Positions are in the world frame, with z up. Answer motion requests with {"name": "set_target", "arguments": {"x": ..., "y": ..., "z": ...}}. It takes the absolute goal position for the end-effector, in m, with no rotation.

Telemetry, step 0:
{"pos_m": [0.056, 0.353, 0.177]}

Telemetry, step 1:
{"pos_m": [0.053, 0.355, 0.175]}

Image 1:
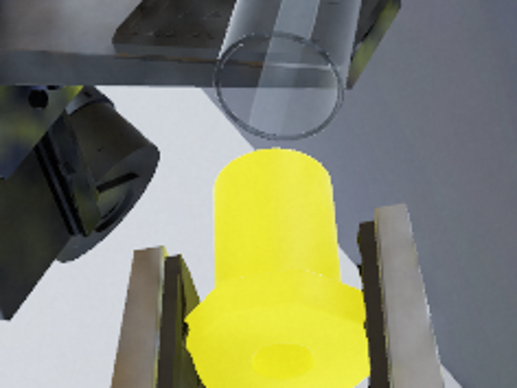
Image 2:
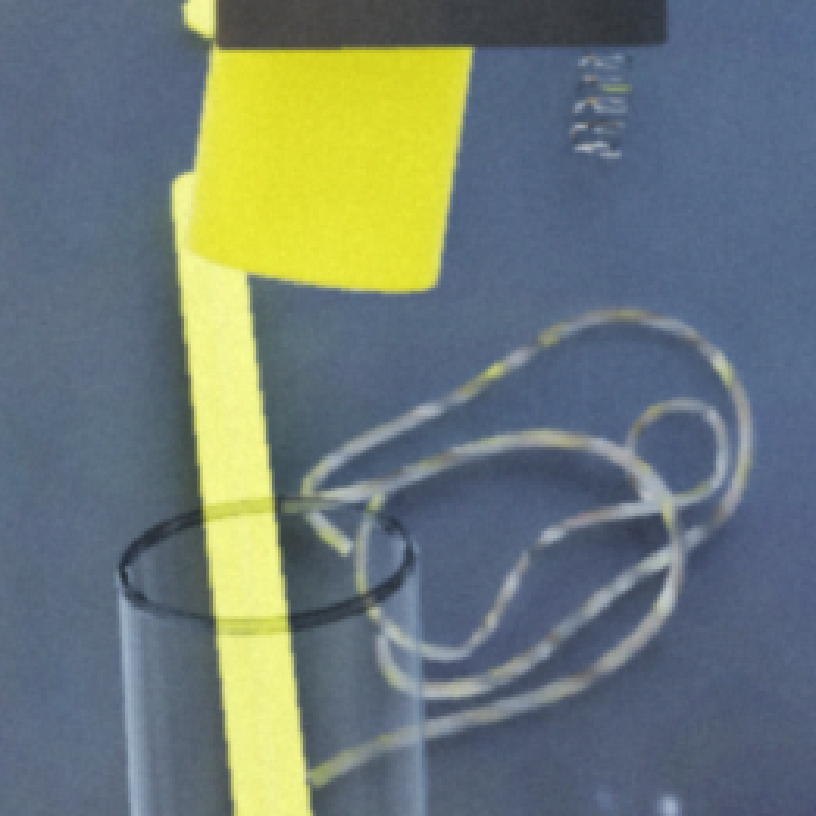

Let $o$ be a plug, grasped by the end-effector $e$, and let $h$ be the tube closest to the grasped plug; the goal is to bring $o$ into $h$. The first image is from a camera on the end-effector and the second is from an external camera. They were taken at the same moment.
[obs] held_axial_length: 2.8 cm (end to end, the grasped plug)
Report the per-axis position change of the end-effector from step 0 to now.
[-0.003, 0.002, -0.002]
